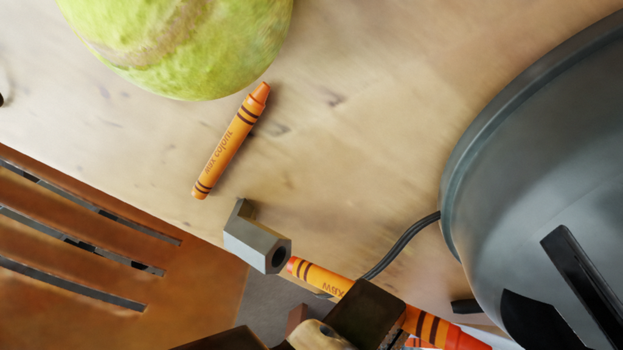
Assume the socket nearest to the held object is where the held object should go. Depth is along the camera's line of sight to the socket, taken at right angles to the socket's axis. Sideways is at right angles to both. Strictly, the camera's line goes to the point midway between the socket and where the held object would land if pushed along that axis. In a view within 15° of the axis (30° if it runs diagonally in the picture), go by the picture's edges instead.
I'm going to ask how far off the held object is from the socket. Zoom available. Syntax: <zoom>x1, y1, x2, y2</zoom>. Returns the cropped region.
<zoom>230, 190, 340, 300</zoom>
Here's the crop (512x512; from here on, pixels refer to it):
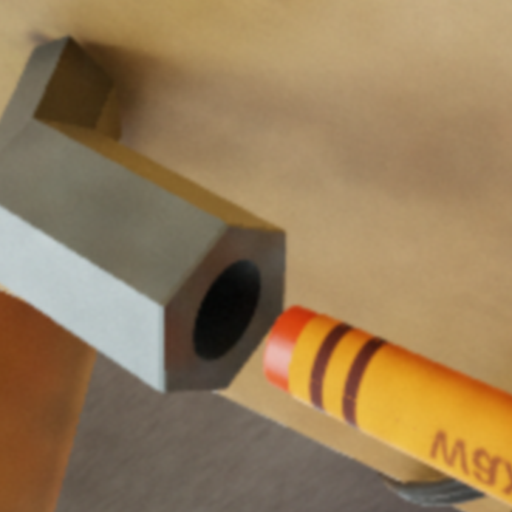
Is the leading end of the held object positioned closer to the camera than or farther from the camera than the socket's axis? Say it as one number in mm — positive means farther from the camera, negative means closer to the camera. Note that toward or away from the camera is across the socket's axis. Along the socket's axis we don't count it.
-0.6
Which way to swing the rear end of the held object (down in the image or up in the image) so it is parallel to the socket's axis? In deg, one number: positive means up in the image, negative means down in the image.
-5
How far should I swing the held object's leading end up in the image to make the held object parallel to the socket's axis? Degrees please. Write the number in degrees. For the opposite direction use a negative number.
5
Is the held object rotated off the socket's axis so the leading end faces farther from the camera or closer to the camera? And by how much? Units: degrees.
Farther, 8°
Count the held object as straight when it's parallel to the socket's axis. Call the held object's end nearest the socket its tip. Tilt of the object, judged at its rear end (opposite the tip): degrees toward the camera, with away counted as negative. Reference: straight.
8°
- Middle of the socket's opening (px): [227, 310]
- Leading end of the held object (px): [282, 343]
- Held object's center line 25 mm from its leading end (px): [467, 428]
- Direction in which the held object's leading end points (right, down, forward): [-0.75, -0.12, 0.64]
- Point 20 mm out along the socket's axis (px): [365, 392]
